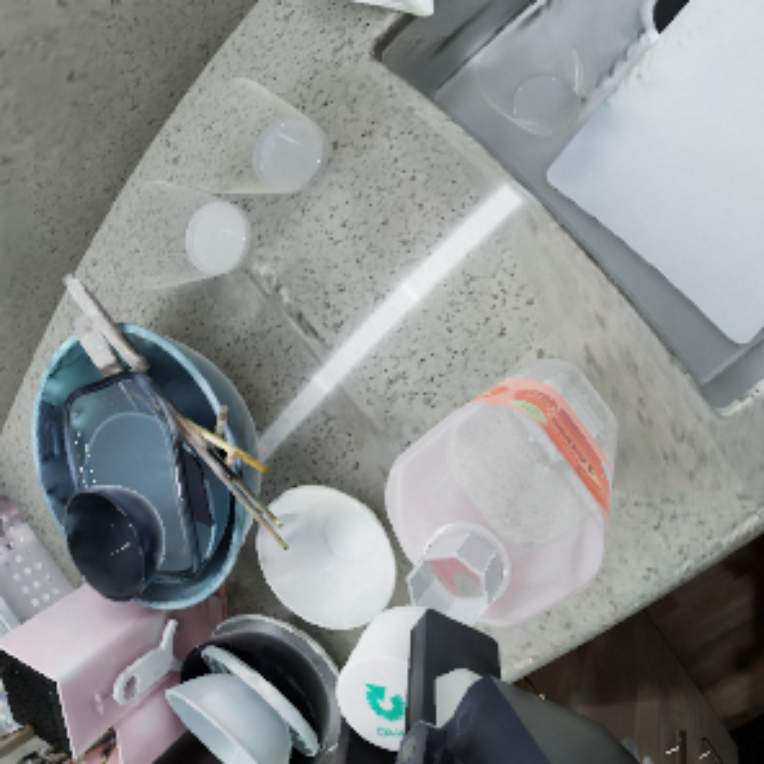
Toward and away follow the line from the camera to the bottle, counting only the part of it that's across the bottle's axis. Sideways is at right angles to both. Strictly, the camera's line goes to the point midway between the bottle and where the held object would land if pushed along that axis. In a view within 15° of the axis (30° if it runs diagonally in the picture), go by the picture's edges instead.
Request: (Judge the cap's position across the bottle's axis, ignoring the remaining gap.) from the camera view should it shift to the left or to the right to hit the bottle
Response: to the left
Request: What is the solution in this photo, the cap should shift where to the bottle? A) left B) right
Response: A
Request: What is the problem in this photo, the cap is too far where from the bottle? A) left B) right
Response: B
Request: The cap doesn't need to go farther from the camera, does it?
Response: No, it doesn't.
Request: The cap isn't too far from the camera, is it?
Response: Yes, it is.
